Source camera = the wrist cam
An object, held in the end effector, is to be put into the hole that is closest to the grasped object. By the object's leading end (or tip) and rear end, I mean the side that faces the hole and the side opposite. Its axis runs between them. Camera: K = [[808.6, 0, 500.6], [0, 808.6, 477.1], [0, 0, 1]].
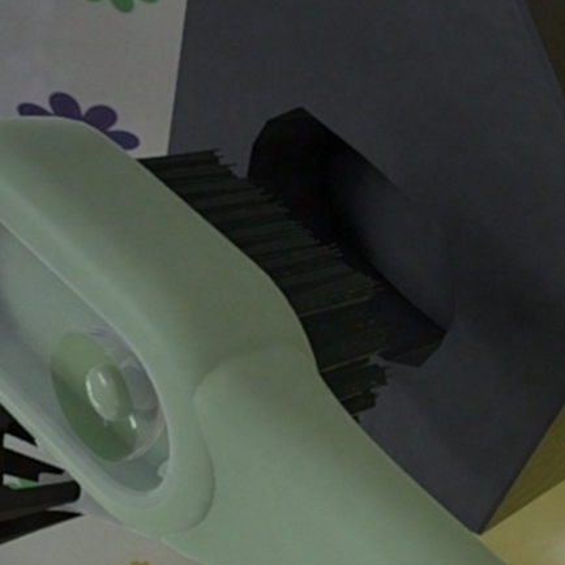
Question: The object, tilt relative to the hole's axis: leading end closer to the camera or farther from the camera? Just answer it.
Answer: farther
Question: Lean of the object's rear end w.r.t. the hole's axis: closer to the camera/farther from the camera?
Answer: closer
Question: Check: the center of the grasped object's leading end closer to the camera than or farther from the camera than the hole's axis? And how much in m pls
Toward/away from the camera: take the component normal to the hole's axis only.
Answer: closer, 0.006 m
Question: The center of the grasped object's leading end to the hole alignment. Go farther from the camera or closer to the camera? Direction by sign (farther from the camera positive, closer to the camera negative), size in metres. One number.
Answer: 0.006
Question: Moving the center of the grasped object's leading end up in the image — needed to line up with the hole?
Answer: yes
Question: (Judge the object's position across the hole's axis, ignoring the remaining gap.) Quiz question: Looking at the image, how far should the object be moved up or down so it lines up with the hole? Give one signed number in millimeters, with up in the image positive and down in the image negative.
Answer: +6 mm
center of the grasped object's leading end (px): (274, 287)
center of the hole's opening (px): (344, 238)
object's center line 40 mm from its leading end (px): (44, 343)
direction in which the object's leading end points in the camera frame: [0.54, -0.36, 0.76]
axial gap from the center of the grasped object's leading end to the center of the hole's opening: 0.023 m
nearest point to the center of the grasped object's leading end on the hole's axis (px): (243, 259)
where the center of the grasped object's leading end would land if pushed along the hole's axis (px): (373, 263)
